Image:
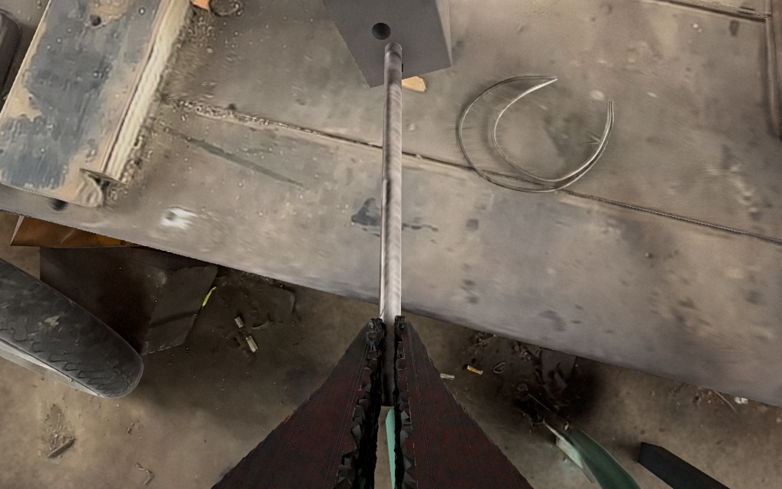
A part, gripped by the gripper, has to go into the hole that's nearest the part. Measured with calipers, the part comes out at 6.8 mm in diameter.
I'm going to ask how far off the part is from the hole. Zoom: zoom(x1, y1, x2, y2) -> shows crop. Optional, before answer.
zoom(310, 0, 450, 140)
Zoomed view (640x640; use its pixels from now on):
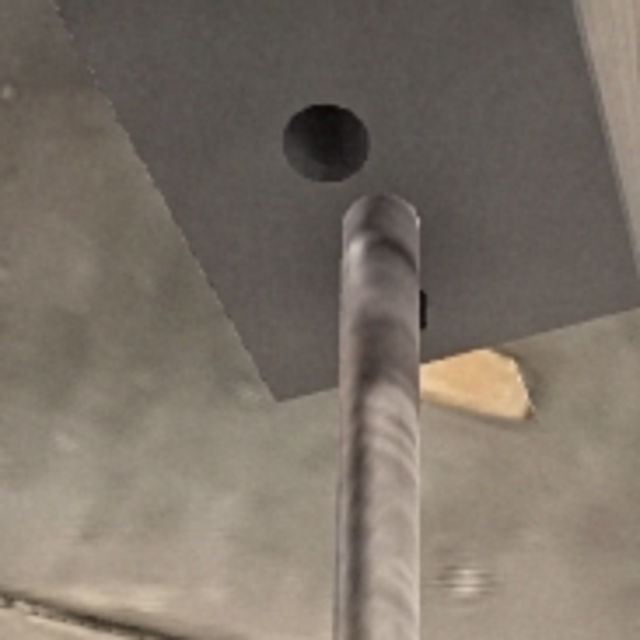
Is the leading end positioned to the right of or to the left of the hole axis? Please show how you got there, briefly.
Leading end at [381, 227], hole at [326, 144]
Gap along the axis ≈ 15.2 mm
Pushed straight in, it lands at [382, 98]
Its miss has a component of 55.9 px to the right
Scale that way ≈ 10.84 px/mm
Offset = 55.9 / 10.84 = 5.2 mm
Answer: Right
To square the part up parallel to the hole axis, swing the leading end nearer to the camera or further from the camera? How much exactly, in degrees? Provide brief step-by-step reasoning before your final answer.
Leading end at [381, 227]
30 mm back along its center line: [377, 503]
If it were straight, that would be at [377, 510]
The difference has a component of 6.5 px nearer to the camera
At about 8.36 px/mm, that's 6.5 / 8.36 = 0.8 mm
Its back end leans asin(0.8 / 30) = 2° that way, so its leading end points further from the camera
Answer: 2° nearer
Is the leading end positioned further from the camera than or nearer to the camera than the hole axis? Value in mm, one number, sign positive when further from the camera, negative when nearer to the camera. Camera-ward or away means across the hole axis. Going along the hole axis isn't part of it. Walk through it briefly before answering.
Leading end at [381, 227], hole at [326, 144]
Gap along the axis ≈ 15.2 mm
Pushed straight in, it lands at [382, 98]
Its miss has a component of 47.9 px nearer to the camera
Scale that way ≈ 9.89 px/mm
Offset = 47.9 / 9.89 = 4.8 mm
Answer: -4.8
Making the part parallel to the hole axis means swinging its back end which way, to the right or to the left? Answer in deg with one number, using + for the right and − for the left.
0
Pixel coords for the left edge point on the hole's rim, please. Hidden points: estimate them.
[281, 142]
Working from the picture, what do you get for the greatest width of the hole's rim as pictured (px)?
88
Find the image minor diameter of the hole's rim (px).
78
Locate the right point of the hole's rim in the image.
[370, 146]
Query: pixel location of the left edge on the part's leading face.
[342, 225]
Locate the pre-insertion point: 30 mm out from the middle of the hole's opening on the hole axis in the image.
[319, 402]
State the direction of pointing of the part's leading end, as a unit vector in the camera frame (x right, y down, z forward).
[0.01, -0.94, 0.34]
